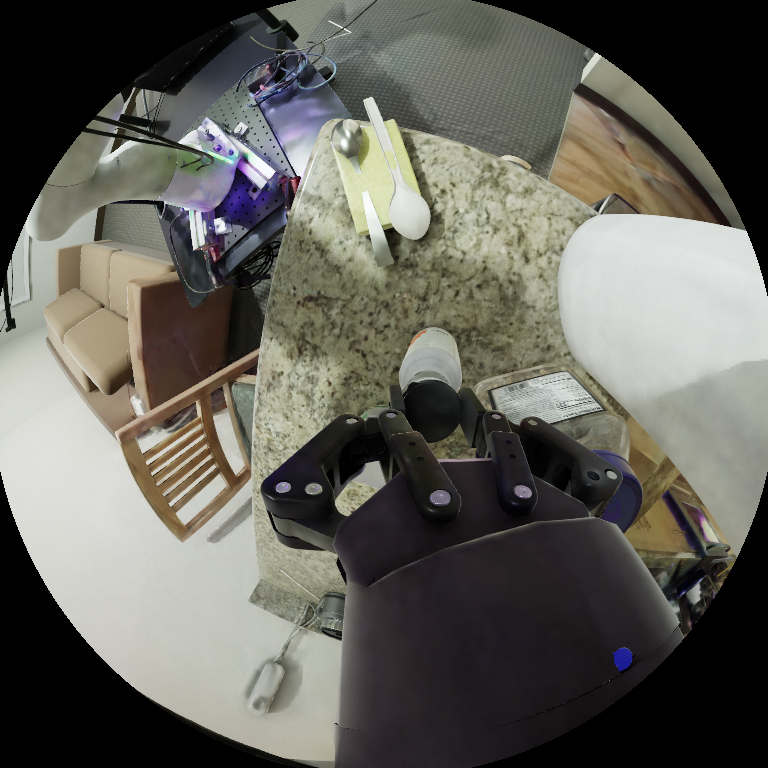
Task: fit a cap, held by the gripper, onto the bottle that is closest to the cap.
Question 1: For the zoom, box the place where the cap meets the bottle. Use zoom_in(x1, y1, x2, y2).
zoom_in(340, 330, 450, 440)
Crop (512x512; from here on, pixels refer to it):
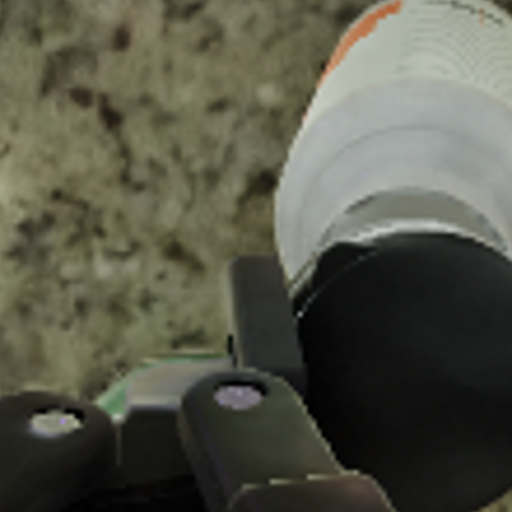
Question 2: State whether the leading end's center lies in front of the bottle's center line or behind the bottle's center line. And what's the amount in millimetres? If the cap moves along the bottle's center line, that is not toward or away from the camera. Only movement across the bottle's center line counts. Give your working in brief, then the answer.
Leading end at (406, 360), bottle at (412, 285)
Gap along the axis ≈ 18.5 mm
Pushed straight on, it lands at (414, 302)
Its miss has a component of 16.7 px away from the viewer
Scale that way ≈ 5.92 px/mm
Offset = 16.7 / 5.92 = 2.8 mm
So: 2.8 mm behind
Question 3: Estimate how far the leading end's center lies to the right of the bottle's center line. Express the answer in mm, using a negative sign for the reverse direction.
+0.7
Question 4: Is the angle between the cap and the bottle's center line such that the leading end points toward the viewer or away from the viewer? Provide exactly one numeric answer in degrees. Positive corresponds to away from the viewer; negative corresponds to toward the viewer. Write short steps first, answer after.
Leading end at (406, 360)
10 mm back along its center line: (417, 378)
If it were straight, that would be at (401, 396)
The difference has a component of 17.6 px toward the viewer
At about 6.54 px/mm, that's 17.6 / 6.54 = 2.7 mm
Its tail end leans asin(2.7 / 10) = 16° that way, so its leading end points away from the viewer
So: +16
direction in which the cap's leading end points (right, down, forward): [0.01, -0.16, 0.99]
